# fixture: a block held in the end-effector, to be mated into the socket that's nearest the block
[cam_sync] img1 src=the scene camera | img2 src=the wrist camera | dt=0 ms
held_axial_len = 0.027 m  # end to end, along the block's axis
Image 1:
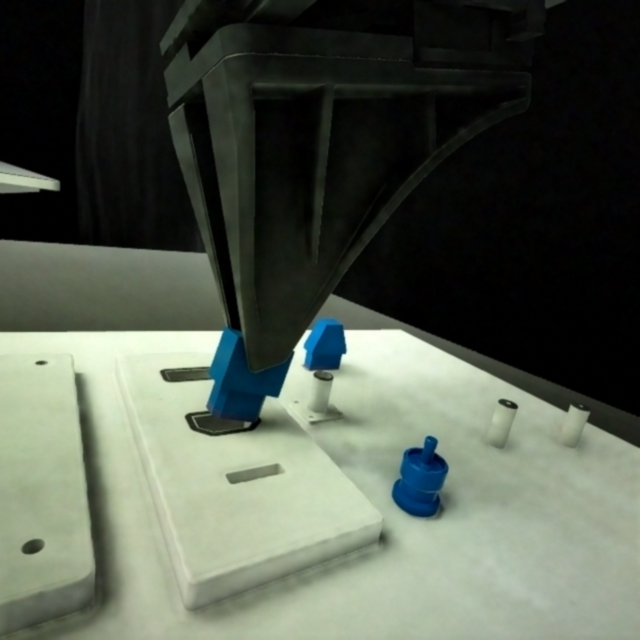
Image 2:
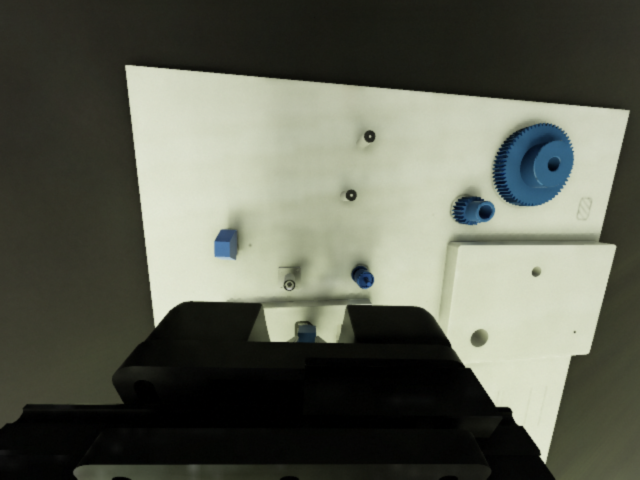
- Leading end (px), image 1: (232, 415)
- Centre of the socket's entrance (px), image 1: (225, 421)
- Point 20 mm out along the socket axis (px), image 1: (232, 365)
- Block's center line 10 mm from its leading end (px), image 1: (243, 386)
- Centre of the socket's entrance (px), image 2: (304, 335)
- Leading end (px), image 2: (307, 335)
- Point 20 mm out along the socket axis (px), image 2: (306, 351)
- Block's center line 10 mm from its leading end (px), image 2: (307, 340)
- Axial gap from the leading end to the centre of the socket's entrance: 2.9 mm
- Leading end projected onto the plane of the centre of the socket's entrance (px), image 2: (307, 333)
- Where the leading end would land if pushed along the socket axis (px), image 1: (231, 423)

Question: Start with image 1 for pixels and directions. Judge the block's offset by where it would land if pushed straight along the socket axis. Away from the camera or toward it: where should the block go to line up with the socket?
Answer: Away from it

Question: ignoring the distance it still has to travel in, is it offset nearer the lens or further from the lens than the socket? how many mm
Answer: nearer the lens, 1.1 mm

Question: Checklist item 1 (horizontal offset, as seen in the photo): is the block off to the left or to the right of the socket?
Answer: Right

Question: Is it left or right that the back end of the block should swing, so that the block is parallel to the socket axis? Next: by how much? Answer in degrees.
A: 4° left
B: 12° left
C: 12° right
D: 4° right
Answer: B

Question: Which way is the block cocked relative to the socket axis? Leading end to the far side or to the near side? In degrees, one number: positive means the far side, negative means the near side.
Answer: -11

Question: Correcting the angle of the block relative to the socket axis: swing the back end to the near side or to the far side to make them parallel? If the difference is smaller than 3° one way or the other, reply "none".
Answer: Near side
